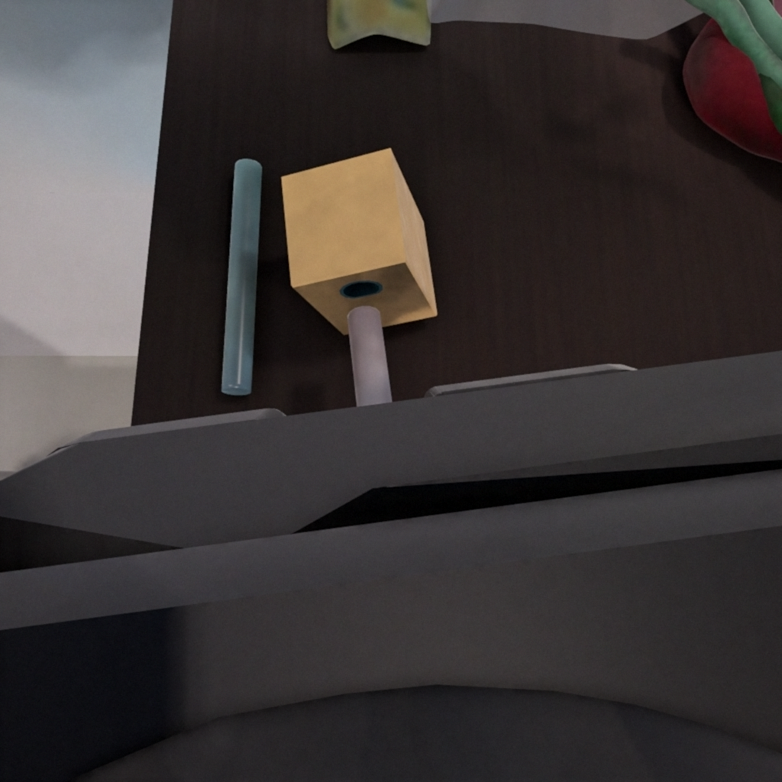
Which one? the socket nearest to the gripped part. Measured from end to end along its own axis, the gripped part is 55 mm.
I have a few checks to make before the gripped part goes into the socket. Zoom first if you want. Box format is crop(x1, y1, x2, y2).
crop(260, 220, 490, 450)
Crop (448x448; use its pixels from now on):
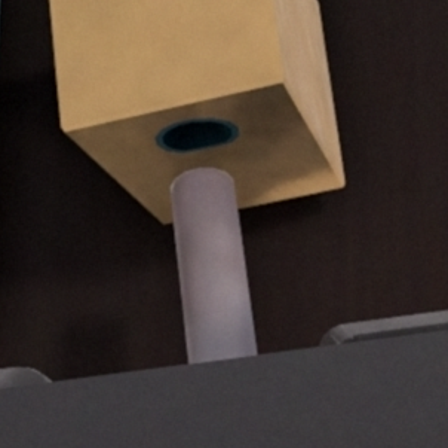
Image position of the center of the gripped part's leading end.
[202, 186]
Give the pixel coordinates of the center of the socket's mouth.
[197, 136]
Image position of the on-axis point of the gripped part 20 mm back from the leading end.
[220, 333]
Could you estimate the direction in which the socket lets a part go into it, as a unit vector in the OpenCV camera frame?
[-0.12, -0.96, 0.25]
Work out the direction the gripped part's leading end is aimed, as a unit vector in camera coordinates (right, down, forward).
[-0.12, -0.87, 0.48]
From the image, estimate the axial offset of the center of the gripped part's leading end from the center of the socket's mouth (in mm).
7.2 mm
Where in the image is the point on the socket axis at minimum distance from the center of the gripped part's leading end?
[203, 191]
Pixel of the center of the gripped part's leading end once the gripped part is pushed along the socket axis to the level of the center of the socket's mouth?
[195, 131]
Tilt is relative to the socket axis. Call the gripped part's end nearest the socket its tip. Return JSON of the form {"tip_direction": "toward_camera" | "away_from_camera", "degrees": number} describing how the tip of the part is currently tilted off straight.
{"tip_direction": "away_from_camera", "degrees": 14.4}
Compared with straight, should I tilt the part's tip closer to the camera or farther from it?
Closer to the camera.
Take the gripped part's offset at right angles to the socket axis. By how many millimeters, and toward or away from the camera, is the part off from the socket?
1.6 mm toward the camera.
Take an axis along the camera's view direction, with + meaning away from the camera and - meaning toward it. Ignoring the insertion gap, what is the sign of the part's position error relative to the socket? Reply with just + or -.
-
